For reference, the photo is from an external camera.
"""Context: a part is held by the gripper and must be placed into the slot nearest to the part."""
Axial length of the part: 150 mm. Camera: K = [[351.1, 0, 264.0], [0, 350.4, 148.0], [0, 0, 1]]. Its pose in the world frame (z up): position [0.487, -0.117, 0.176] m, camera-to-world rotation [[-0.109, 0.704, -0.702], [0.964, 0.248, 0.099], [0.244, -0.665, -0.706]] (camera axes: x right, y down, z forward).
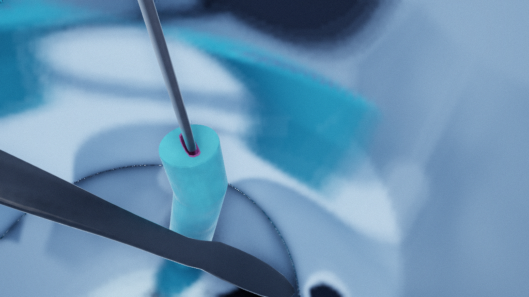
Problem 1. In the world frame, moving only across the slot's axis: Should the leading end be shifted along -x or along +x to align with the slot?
-x

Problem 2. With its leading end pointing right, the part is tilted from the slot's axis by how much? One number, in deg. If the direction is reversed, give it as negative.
1

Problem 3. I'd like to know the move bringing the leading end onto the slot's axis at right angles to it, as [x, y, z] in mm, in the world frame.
[-2.3, -1.4, -0.4]

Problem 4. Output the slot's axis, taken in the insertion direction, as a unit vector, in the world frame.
[0.00, 0.29, -0.96]

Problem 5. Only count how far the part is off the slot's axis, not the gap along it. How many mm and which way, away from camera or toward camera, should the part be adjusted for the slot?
2.8 mm away from the camera.

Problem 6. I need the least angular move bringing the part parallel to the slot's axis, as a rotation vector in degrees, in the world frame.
[-1, 0, 0]
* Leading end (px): (191, 147)
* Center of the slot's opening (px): (189, 144)
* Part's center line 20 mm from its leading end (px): (175, 99)

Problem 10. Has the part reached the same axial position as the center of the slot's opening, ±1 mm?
Yes
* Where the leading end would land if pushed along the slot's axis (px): (191, 149)
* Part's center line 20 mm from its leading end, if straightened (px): (177, 98)
